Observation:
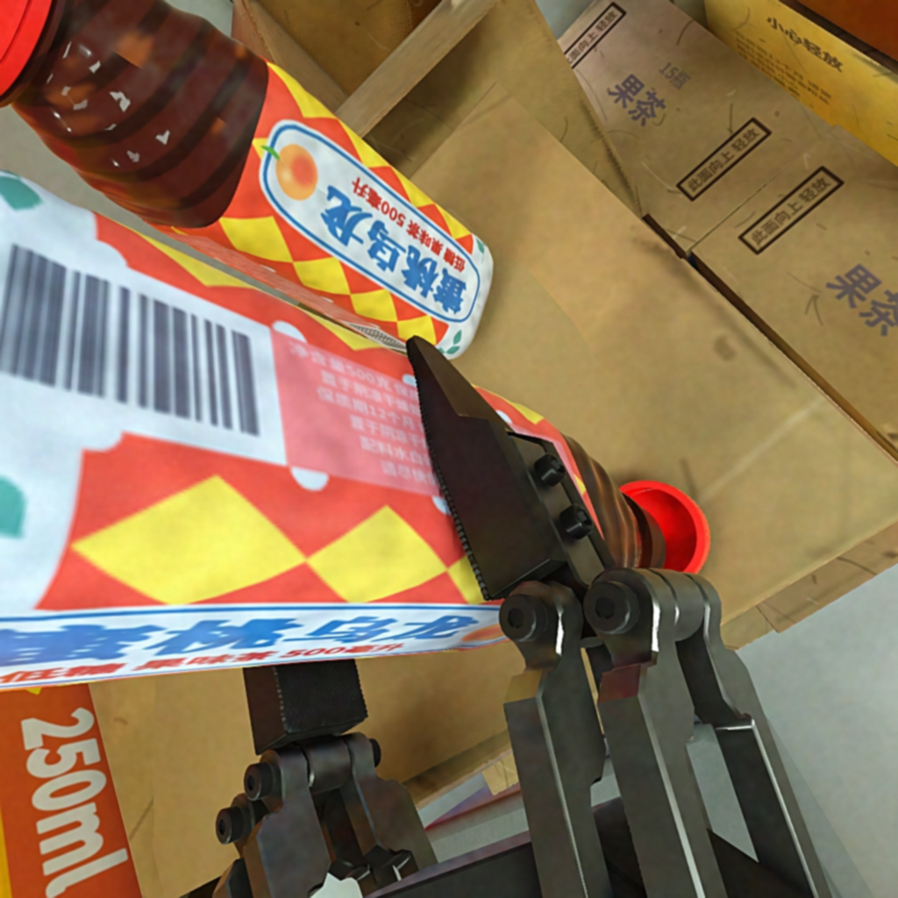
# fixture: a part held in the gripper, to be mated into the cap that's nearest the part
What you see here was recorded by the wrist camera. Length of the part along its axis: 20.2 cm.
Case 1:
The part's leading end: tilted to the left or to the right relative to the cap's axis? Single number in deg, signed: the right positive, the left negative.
+12

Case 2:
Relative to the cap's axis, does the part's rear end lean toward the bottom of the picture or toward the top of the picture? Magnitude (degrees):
4° up

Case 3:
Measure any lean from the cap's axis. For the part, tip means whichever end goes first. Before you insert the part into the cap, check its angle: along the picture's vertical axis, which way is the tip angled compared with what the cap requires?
Down

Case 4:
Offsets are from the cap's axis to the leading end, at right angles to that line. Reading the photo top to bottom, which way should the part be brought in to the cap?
Toward the top

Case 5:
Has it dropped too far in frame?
Yes

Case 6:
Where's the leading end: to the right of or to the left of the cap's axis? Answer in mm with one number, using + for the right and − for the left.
-6

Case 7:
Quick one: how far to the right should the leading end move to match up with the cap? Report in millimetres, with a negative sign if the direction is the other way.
+6
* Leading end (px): [618, 550]
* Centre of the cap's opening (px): [645, 535]
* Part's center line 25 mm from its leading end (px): [578, 543]
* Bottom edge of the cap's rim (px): [648, 585]
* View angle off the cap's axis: 13°
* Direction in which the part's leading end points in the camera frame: [0.69, 0.20, 0.70]

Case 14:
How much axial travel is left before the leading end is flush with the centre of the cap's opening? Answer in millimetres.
Unclear when looking along the axis: roughly 10 to 33 mm. A side view would help.
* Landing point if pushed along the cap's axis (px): [628, 550]
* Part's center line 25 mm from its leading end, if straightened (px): [595, 549]
